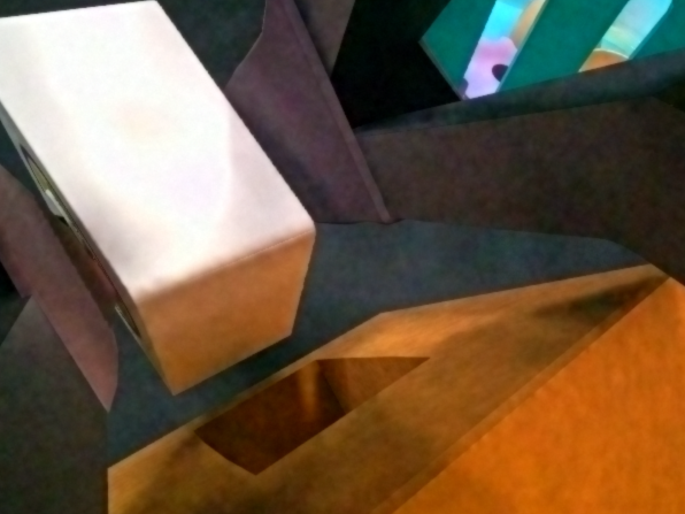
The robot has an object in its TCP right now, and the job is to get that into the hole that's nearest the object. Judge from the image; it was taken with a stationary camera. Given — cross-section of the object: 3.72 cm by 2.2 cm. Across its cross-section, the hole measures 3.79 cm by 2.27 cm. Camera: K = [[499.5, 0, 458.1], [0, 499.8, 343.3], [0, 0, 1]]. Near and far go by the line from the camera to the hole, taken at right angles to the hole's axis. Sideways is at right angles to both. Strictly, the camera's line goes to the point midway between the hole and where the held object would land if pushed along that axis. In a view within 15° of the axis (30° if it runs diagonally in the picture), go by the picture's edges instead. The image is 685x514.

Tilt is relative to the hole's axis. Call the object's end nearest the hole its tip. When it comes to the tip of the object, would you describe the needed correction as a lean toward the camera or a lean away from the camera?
Away
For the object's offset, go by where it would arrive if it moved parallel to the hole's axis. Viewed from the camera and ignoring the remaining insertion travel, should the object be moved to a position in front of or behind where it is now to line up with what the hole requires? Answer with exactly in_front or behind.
in_front
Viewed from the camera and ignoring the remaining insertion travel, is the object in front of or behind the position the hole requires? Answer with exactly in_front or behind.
behind
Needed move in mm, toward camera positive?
9 mm
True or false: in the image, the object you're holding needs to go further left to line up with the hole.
False
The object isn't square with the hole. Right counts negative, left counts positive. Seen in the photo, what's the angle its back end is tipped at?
4°
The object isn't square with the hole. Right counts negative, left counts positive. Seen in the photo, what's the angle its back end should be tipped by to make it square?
-4°
